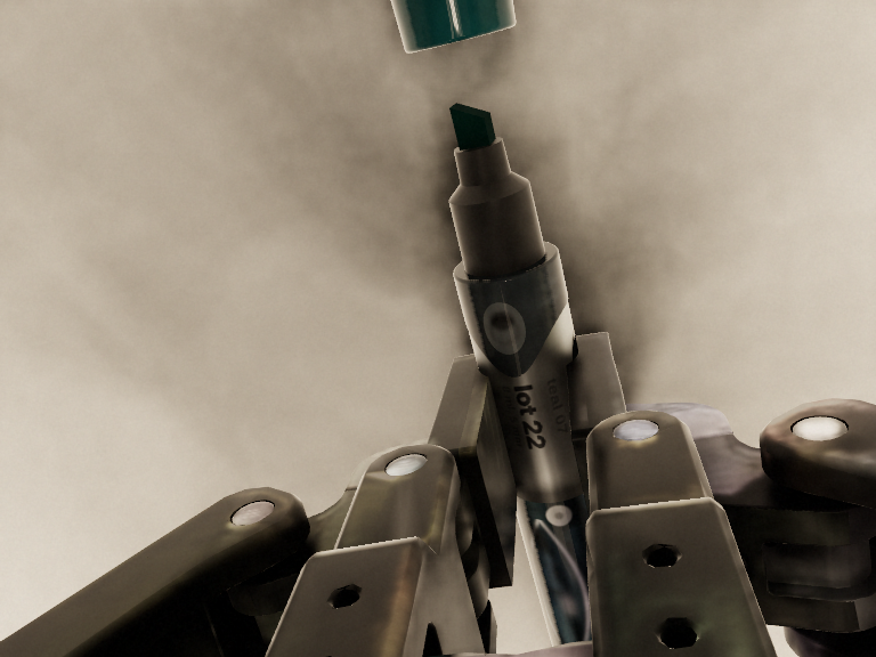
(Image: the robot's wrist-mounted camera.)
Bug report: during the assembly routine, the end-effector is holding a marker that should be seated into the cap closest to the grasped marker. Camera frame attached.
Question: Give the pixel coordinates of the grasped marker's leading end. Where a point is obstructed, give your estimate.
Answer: x=462, y=103
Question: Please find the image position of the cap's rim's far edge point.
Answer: x=460, y=39
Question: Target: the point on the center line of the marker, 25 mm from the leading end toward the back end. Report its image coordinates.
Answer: x=501, y=265
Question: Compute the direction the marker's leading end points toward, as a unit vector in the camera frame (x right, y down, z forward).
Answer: [-0.25, -0.89, -0.38]
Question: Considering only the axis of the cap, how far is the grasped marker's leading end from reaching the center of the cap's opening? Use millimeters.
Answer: 8.2 mm
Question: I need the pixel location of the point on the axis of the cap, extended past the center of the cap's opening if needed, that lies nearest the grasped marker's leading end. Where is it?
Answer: x=473, y=97
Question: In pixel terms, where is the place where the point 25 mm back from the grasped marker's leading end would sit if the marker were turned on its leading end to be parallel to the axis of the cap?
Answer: x=499, y=268
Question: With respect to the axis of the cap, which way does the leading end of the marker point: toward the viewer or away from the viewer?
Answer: Toward
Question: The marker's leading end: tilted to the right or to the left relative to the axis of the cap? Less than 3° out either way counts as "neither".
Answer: neither
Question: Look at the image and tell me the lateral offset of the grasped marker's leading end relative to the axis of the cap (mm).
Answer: 5.7
